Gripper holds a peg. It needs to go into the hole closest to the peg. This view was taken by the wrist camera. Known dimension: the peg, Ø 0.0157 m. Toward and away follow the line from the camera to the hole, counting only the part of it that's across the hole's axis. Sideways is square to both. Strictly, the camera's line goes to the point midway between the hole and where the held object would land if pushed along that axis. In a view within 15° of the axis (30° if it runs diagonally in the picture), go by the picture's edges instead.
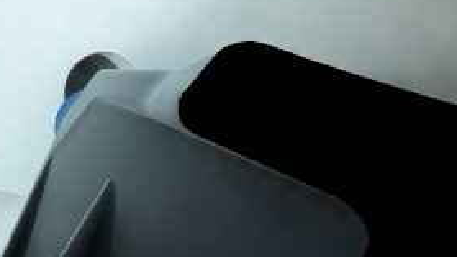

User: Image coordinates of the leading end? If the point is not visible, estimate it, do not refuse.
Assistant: (92, 126)
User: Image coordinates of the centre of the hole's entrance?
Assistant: (104, 92)
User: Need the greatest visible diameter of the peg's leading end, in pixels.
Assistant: 78
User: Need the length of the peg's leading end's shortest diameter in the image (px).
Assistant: 74
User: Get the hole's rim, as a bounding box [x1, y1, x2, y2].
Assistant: [64, 51, 143, 133]
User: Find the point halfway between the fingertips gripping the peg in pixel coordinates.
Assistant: (136, 114)
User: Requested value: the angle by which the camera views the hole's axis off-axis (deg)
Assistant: 16
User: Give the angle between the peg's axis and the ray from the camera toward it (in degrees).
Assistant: 17
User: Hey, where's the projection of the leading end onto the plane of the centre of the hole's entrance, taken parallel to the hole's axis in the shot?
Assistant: (90, 125)
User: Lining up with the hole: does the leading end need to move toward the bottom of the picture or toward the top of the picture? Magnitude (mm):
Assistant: 7.4 mm up
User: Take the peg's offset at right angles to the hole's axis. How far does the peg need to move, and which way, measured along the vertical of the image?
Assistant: 7.4 mm toward the top
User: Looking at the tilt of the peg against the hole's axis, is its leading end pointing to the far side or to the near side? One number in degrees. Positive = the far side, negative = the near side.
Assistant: 0
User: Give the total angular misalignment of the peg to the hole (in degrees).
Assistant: 4
